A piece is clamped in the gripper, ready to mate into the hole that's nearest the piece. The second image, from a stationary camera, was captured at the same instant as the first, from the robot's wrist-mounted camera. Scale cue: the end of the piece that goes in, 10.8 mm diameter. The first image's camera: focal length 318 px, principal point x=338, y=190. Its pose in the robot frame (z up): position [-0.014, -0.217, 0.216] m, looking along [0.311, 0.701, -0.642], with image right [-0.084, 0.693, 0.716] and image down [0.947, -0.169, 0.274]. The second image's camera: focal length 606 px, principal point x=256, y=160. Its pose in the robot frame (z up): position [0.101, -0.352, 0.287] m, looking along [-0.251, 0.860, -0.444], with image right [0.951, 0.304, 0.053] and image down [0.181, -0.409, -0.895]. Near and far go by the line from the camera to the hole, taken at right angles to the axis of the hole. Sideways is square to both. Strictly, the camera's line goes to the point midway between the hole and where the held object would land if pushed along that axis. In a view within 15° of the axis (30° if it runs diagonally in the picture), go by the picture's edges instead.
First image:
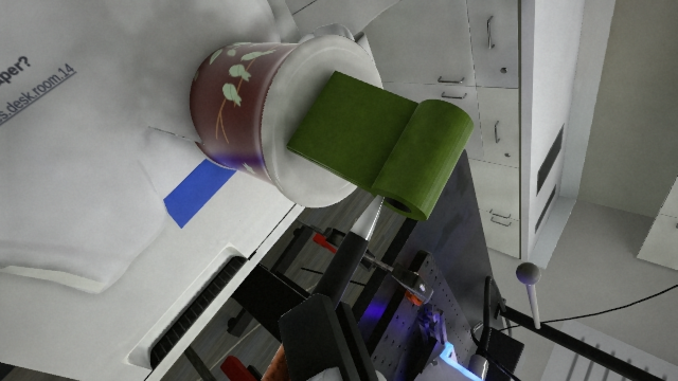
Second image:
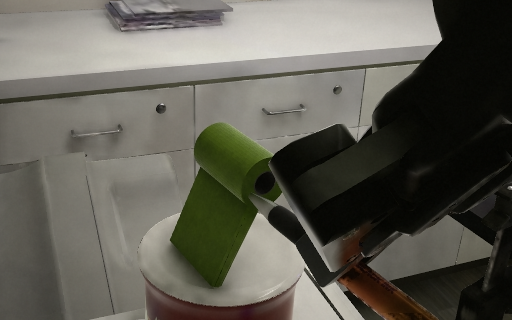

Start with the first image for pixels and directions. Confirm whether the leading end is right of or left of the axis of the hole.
left

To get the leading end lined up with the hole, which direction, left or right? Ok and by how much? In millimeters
right, 7.8 mm

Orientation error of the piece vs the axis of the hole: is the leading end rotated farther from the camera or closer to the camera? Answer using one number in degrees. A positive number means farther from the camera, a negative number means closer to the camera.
-4

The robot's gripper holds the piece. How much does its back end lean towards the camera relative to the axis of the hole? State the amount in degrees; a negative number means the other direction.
-4

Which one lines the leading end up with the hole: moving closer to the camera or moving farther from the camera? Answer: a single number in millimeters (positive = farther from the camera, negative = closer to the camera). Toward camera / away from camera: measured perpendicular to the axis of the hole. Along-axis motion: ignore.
+5.8

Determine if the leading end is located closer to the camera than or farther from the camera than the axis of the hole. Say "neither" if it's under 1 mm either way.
closer

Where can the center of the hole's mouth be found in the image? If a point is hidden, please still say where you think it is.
x=397, y=205

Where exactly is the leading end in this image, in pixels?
x=381, y=196

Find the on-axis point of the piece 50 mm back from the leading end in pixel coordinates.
x=321, y=303

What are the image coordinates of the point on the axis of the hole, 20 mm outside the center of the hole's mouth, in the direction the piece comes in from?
x=375, y=245

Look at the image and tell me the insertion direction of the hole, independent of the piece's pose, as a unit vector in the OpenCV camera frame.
[0.50, -0.84, 0.20]

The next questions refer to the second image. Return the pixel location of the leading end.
x=251, y=195

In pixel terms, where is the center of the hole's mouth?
x=265, y=183

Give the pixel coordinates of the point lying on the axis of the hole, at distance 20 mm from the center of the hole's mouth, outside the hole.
x=289, y=201

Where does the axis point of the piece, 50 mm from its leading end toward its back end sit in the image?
x=321, y=249

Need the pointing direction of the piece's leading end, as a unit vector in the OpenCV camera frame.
[-0.60, -0.42, 0.69]

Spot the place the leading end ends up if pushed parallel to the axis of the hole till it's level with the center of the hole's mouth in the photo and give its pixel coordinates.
x=249, y=193

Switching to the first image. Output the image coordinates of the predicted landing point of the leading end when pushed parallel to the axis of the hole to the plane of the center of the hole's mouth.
x=383, y=193

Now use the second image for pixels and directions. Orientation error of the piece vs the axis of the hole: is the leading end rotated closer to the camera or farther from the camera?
closer

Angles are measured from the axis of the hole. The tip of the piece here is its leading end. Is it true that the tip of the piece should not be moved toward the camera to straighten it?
Yes
